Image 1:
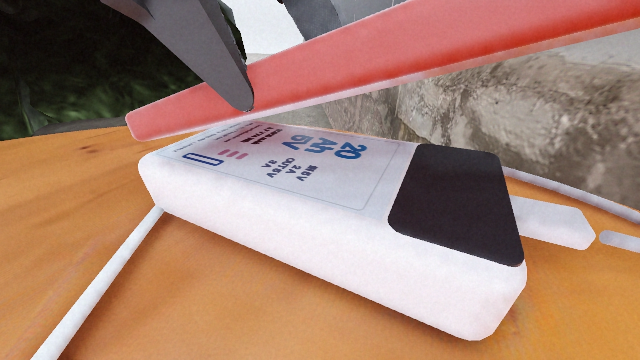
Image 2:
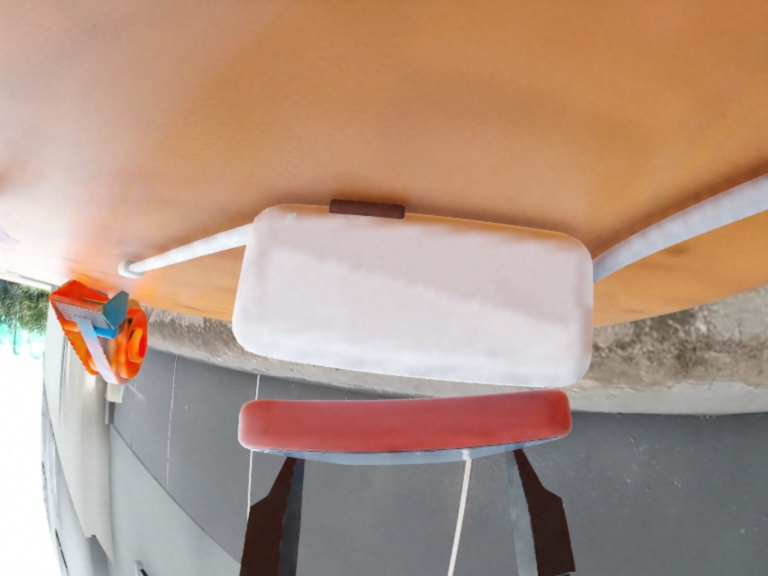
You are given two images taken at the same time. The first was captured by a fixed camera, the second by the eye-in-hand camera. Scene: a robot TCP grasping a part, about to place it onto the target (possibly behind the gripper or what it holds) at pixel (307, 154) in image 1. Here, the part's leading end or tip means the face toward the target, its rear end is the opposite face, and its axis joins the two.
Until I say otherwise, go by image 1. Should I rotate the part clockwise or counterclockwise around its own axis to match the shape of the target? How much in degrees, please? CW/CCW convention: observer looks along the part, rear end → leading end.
Clockwise, 1°

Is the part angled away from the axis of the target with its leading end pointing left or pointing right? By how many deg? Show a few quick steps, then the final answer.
Leading end at (362, 91)
10 mm back along its center line: (357, 60)
If it were straight, that would be at (364, 59)
The difference has a component of 5.6 px left
At about 3.08 px/mm, that's 5.6 / 3.08 = 1.8 mm
Its rear end leans asin(1.8 / 10) = 10° that way, so its leading end points right
Final answer: Right, 10°

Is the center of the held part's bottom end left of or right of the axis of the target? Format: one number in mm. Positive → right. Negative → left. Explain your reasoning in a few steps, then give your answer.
Leading end at (362, 91), target at (307, 154)
Gap along the axis ≈ 26.5 mm
Pushed straight on, it lands at (359, 160)
Its miss has a component of 51.2 px right
Scale that way ≈ 2.4 px/mm
Offset = 51.2 / 2.4 = 21.3 mm
Final answer: +21.3

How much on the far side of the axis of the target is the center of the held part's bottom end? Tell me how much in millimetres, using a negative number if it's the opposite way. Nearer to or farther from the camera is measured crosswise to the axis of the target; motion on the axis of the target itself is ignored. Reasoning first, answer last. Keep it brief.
Image 1: leading end at (362, 91), target at (307, 154)
Image 2: leading end at (404, 434), target at (403, 372)
Let g be the gap along the axis, d the offset away from image 1's camera, and s the offset to the right in image 1
s ≈ 21.3 mm
In image 1 it looks 20.3 mm out along the axis: 0.9 g + 0.43 d - 0.05 s = 20.3
In image 2 it looks 3.1 mm across the axis (right is positive): 0.91 d + 0.41 s = 3.1
Solving: g = 26.7 mm, d = -6.2 mm
Final answer: -6.2

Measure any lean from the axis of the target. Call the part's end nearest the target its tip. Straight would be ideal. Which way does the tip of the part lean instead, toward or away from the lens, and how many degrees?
Toward the lens, 14°

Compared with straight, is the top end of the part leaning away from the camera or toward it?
Away
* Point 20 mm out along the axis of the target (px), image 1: (304, 107)
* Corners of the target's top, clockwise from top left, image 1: (134, 156), (237, 116), (499, 152), (533, 278)
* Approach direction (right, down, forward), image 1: [0.04, 0.85, 0.52]
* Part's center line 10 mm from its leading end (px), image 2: (404, 458)
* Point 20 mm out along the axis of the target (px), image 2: (397, 427)
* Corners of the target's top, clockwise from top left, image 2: (230, 351), (587, 389), (460, 377), (343, 364)
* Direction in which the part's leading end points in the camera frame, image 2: [-0.02, -0.88, 0.47]
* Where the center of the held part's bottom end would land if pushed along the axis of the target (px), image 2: (411, 373)

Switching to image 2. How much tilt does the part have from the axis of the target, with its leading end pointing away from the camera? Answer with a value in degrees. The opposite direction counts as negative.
+16

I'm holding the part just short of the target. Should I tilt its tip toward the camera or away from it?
Toward the camera.

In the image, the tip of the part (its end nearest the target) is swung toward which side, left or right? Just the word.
left
